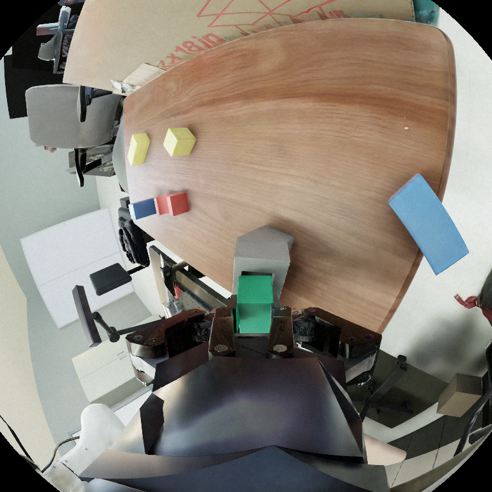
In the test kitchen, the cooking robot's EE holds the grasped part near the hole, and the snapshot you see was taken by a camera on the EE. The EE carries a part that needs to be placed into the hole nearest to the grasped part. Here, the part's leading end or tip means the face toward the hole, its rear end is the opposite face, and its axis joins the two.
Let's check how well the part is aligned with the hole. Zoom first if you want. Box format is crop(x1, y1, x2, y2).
crop(200, 230, 310, 340)
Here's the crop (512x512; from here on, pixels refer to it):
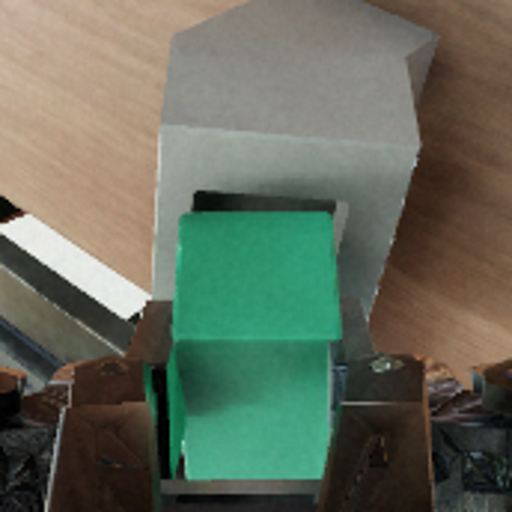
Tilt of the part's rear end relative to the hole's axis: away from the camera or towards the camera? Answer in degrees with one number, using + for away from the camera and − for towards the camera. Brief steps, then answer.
If it were straight, the part would be seen about 52° from end-on
It's seen about 53° from end-on
Its rear end leans 53 - 52 = 1° away from the camera, so its leading end points towards the camera
Answer: 1
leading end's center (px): [255, 307]
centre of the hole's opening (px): [254, 297]
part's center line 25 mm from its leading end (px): [254, 412]
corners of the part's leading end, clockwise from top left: [178, 209], [332, 209], [317, 384], [193, 384]
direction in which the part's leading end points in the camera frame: [0.03, -0.64, 0.77]
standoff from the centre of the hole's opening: 4.2 mm
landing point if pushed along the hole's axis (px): [255, 291]
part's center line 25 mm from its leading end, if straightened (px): [253, 410]
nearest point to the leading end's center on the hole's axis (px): [254, 312]
